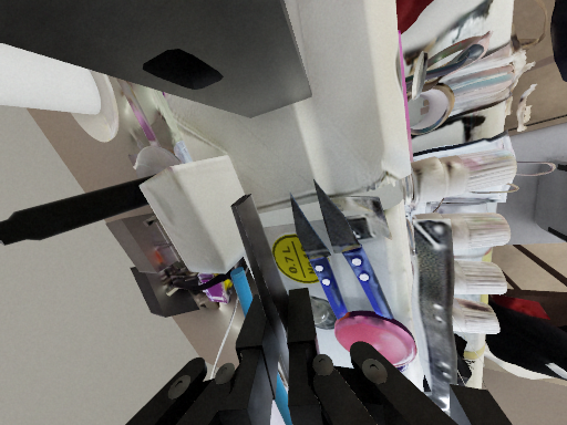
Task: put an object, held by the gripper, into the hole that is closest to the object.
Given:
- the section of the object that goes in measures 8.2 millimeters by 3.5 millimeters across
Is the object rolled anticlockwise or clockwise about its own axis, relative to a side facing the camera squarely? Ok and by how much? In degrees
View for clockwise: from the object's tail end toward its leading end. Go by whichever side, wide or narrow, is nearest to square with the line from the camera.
31.0° anticlockwise

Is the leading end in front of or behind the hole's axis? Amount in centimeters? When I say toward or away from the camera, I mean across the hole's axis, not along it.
0.2 cm behind

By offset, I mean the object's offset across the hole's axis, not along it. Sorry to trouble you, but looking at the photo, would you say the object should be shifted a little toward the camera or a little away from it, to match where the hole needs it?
toward

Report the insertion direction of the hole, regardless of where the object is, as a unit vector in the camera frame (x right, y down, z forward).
[-0.24, -0.91, -0.33]

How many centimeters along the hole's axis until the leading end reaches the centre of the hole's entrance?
2.5 cm

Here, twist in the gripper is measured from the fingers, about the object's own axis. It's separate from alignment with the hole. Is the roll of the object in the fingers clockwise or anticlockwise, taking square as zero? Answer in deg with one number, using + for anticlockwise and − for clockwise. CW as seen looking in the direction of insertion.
11.6

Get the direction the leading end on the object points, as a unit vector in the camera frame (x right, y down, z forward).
[-0.21, -0.89, -0.40]

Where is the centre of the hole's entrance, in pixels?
(188, 73)

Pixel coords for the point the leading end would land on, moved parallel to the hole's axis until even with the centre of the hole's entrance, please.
(200, 77)

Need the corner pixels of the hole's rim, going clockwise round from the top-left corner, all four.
(135, 68), (176, 44), (227, 77), (195, 91)

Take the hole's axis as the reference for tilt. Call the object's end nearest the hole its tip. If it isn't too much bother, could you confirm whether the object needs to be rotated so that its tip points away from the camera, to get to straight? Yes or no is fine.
Yes

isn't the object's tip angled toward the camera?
yes

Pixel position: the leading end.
(241, 199)

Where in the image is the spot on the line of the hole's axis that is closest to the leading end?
(234, 203)

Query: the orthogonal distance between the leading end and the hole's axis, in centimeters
0.3
